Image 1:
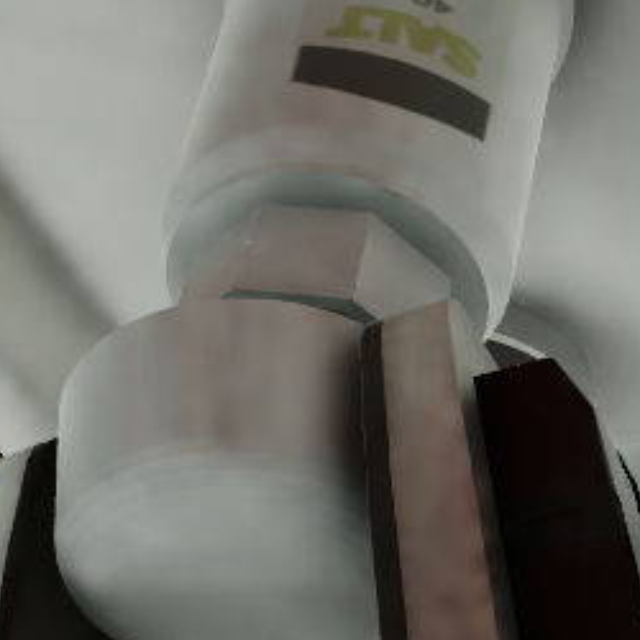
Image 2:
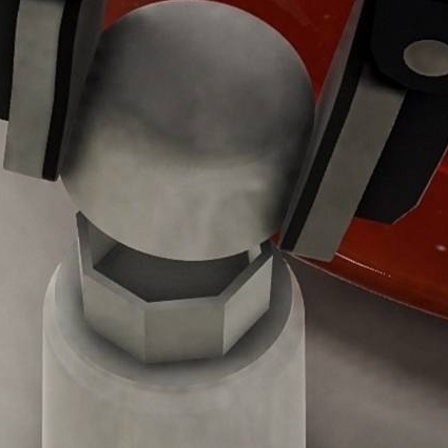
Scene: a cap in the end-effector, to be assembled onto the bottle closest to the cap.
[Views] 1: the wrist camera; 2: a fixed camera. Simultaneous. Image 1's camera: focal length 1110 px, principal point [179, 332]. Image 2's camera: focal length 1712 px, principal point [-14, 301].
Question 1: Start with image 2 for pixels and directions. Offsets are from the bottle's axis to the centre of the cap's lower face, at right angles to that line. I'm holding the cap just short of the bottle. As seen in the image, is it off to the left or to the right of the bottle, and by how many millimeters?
To the right, 1.1 mm

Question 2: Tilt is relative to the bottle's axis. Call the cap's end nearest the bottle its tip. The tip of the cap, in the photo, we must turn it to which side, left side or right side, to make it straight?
right

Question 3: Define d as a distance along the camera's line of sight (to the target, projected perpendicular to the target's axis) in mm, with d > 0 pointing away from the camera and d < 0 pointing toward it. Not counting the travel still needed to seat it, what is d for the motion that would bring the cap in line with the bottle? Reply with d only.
-5.0

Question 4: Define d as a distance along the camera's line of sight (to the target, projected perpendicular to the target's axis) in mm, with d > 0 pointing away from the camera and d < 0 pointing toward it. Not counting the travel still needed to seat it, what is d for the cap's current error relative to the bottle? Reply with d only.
5.0

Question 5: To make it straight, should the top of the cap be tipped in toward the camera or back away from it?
It should be tipped 6 degrees back away from the camera.

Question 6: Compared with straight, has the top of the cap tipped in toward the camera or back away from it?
It has tipped 6 degrees in toward the camera.
